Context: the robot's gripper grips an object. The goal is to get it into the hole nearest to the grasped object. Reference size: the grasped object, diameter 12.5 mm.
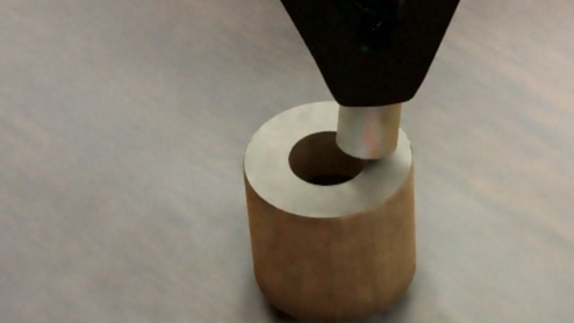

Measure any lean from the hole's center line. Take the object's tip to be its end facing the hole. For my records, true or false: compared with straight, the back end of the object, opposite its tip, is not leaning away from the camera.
False

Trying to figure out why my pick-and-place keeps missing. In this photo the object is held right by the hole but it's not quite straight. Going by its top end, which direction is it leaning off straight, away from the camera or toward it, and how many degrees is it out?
Away from the camera, 12°

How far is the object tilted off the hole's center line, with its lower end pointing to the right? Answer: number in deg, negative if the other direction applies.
-8
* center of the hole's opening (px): x=327, y=157
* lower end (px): x=366, y=144
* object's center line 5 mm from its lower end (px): x=368, y=123
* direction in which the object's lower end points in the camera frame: [-0.10, 0.83, 0.55]
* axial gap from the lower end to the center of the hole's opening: 3 mm
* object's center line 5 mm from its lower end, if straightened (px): x=365, y=126
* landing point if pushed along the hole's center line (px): x=367, y=156
